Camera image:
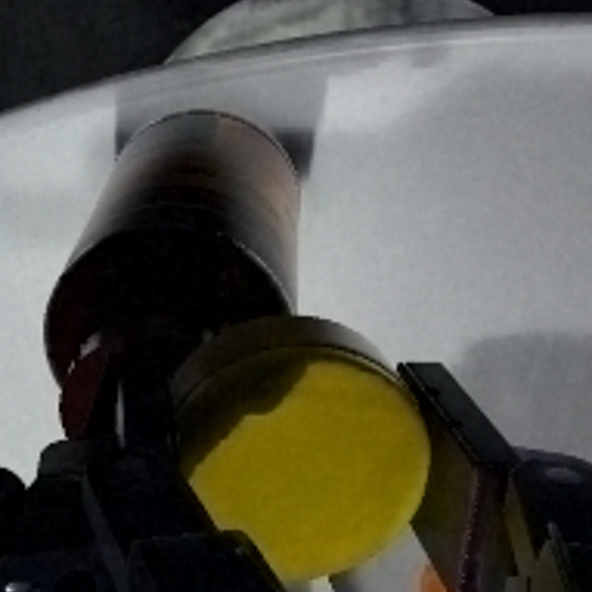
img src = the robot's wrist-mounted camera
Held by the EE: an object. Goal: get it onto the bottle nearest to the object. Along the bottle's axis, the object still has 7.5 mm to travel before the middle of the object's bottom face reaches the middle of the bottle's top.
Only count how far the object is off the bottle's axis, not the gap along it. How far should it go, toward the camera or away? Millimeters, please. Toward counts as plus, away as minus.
-7.5 mm
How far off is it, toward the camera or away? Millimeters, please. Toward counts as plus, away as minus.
+7.5 mm
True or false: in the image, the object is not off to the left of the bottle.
True
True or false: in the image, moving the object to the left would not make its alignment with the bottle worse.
True
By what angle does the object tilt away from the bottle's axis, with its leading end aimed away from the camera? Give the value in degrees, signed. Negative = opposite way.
4
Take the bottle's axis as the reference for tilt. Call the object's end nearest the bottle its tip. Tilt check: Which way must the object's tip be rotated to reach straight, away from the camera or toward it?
The tip must be rotated 4° toward the camera.
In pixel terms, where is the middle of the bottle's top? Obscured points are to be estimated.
[150, 418]
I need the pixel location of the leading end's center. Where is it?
[280, 426]
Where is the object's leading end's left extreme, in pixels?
[157, 418]
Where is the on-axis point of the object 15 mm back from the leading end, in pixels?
[298, 479]
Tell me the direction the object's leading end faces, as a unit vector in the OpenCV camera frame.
[0.00, -0.41, 0.91]
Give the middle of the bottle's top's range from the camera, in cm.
17.5 cm
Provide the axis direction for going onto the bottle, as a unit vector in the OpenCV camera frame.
[0.19, -0.46, 0.87]
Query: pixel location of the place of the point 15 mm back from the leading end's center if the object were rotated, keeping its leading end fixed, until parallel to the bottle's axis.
[278, 484]
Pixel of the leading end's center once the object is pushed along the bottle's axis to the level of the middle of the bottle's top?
[281, 401]
